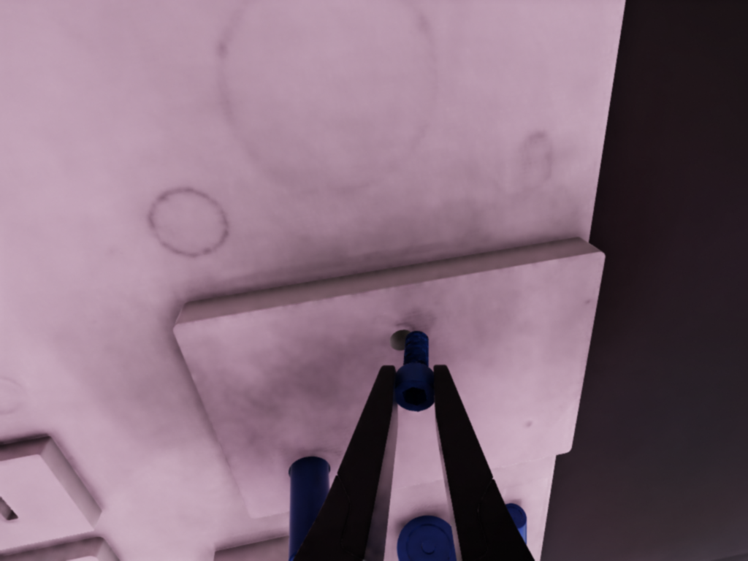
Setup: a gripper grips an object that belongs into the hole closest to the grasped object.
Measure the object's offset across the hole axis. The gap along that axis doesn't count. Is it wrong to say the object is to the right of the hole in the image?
No
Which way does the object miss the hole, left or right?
right
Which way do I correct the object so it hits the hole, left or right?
left
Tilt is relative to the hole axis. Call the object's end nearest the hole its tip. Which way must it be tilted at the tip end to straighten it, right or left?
left
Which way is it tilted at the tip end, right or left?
right
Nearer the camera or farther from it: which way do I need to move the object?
Farther from it.
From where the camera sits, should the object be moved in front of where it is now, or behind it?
behind
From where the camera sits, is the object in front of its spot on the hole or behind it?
in front
